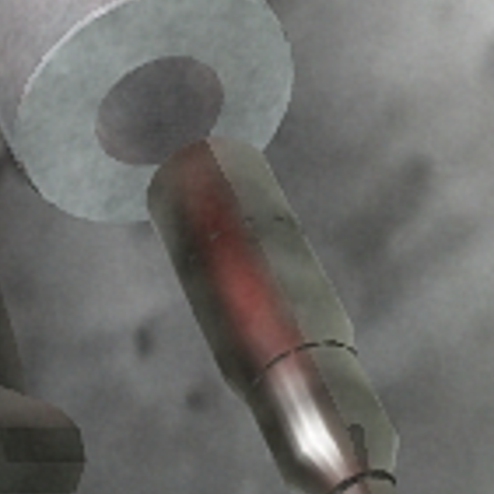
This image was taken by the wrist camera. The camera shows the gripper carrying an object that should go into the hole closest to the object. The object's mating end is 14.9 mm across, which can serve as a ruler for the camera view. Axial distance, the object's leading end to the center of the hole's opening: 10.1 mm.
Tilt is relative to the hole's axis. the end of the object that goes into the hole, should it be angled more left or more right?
left
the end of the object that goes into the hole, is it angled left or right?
right
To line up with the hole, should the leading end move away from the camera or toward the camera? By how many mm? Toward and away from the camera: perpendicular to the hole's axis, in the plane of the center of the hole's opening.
Toward, 2 mm
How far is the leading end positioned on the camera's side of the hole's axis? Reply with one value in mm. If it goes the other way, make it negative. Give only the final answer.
-2
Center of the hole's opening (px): (160, 113)
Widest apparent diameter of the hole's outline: 138 px
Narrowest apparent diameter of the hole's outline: 99 px
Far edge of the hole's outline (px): (184, 154)
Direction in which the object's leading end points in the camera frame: [-0.39, -0.79, 0.47]
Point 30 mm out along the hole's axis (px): (266, 295)
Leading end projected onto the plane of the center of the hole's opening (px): (171, 124)
